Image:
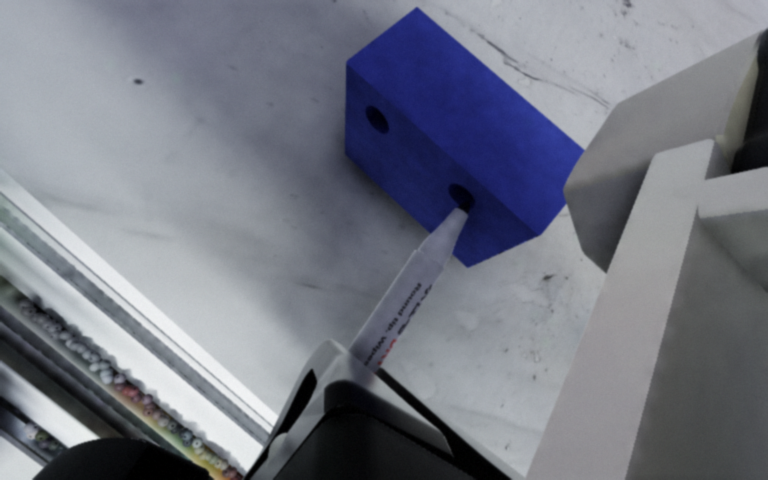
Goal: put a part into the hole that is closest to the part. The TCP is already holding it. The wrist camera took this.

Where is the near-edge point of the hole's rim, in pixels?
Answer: (467, 189)

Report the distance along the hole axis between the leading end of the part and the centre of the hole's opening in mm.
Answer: 0.0 mm

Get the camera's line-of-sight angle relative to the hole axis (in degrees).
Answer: 61

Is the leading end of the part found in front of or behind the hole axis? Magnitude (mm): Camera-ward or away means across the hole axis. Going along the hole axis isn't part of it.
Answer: 0.9 mm in front

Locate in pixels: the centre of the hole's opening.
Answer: (461, 196)

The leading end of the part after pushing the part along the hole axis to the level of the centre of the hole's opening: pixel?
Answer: (468, 201)

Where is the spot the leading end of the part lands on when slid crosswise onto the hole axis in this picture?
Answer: (461, 196)

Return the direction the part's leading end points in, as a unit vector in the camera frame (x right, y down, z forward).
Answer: [0.57, -0.82, 0.10]

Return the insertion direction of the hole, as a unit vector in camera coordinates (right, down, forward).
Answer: [0.68, -0.69, 0.26]

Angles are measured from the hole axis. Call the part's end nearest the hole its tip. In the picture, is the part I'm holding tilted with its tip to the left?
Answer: Yes

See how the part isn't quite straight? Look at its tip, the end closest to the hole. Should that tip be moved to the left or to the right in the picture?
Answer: Right

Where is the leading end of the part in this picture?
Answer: (468, 201)

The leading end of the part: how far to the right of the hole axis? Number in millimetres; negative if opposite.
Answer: 3.4

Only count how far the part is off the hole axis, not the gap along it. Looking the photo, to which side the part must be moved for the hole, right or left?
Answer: Left

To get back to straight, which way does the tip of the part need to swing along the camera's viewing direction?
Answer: Away from the camera

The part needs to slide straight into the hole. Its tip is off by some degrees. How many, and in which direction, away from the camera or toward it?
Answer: 10 degrees, toward the camera.
